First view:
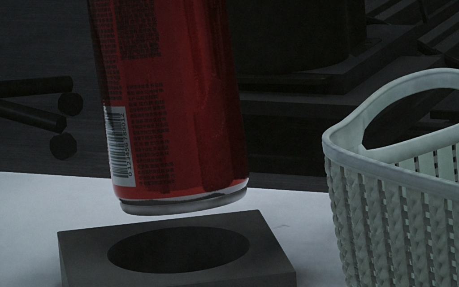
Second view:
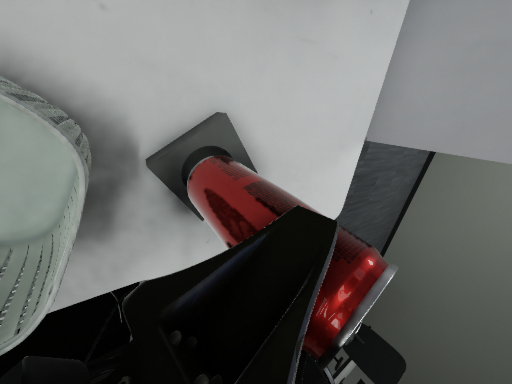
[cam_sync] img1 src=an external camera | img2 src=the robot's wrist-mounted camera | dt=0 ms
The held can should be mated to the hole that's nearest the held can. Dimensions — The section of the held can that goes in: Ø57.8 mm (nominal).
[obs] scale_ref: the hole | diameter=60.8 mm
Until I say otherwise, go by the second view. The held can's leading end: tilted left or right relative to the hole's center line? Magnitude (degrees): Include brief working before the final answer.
Leading end at (213, 180)
50 mm back along its center line: (241, 205)
If it were straight, that would be at (235, 202)
The difference has a component of 5.8 px right
At about 1.18 px/mm, that's 5.8 / 1.18 = 4.9 mm
Its rear end leans asin(4.9 / 50) = 6° that way, so its leading end points left
=> 6 degrees left
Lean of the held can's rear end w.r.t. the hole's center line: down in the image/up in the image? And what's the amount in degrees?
6 degrees down
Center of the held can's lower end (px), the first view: (184, 202)
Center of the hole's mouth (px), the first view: (178, 249)
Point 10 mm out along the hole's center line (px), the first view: (176, 226)
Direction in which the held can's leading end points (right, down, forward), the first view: [0.12, 0.98, 0.14]
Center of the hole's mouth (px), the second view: (210, 173)
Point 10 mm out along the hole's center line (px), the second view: (214, 176)
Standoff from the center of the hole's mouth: 20.9 mm
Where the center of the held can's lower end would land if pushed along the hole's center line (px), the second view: (207, 174)
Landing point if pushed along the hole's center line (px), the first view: (187, 249)
